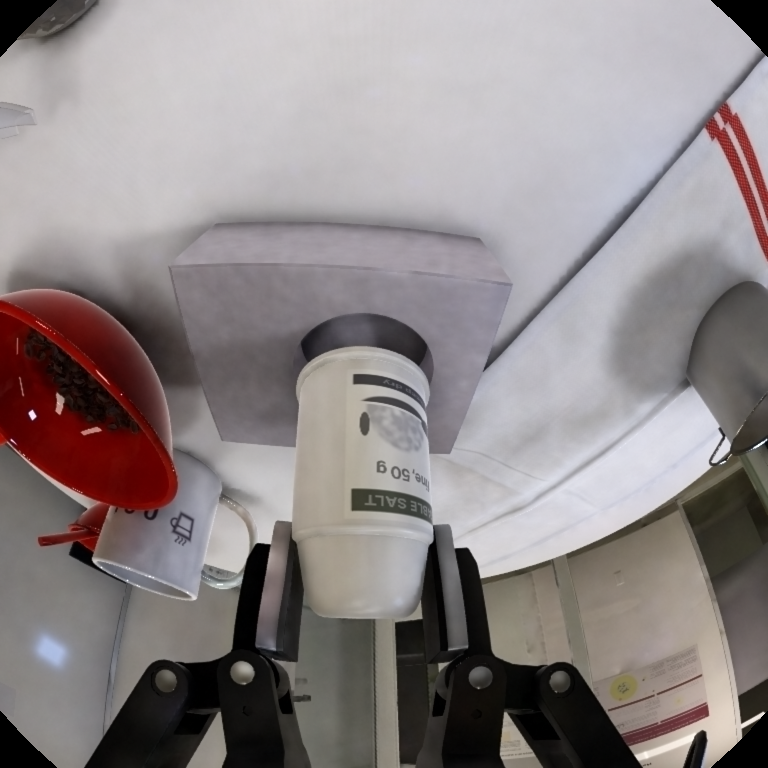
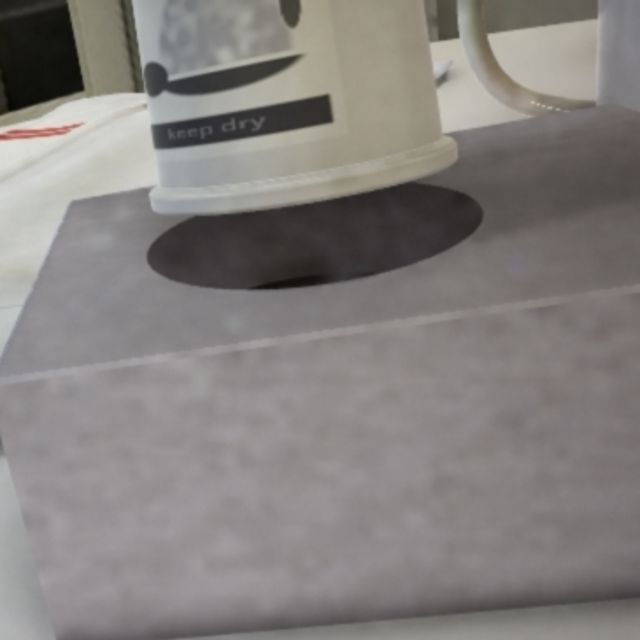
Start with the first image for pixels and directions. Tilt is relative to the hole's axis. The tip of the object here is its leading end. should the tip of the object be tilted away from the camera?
yes
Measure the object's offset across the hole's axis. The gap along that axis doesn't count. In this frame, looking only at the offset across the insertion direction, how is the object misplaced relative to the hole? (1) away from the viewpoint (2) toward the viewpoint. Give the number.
1
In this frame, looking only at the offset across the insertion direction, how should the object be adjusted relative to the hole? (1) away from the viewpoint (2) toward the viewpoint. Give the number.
2
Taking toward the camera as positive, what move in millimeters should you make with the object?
3.1 mm
